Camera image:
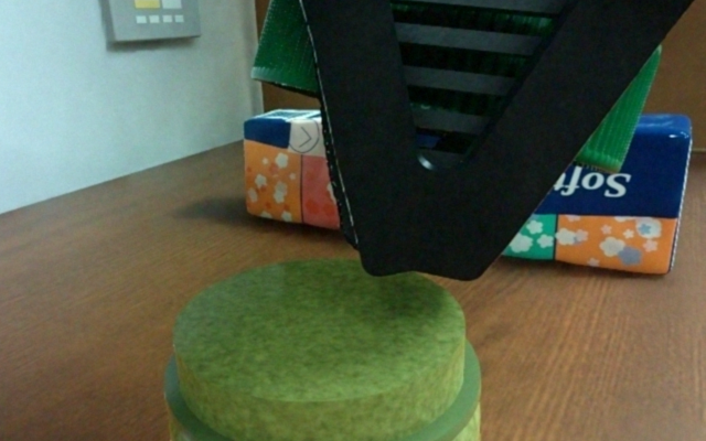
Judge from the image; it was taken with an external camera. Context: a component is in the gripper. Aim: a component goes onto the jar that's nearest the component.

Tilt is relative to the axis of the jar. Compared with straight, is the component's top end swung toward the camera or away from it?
The top end is swung away from the camera.
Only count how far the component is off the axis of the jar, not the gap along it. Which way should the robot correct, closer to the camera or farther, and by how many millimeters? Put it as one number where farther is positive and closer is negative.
-4 mm
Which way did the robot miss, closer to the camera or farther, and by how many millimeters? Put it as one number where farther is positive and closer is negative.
+4 mm
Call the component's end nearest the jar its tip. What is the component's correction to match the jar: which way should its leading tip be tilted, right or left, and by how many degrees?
Right, 18 degrees
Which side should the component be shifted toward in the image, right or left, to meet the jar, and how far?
Left, 22 mm
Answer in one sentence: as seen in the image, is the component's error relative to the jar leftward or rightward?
Its error is rightward.
